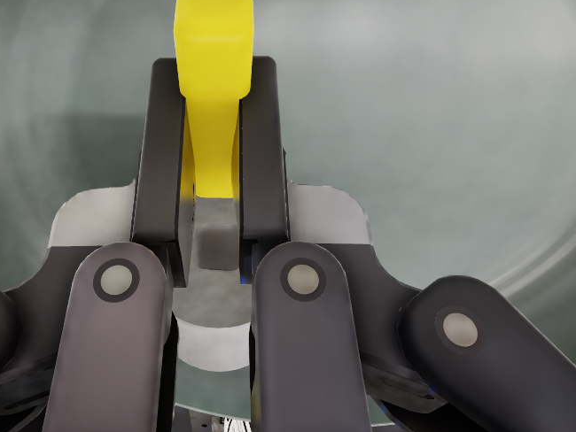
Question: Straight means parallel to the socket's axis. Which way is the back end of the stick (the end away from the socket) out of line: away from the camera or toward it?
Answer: Toward it
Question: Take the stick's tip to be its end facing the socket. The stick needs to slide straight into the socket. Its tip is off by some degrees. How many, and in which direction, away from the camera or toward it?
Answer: 3.9 degrees, away from the camera.
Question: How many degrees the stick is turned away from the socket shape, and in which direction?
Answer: 2.7° counterclockwise
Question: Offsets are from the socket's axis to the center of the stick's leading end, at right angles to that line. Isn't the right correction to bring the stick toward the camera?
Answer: Yes
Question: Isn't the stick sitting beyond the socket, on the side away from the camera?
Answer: Yes
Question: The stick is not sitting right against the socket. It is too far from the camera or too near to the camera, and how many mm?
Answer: Too far from the camera, by 3 mm.
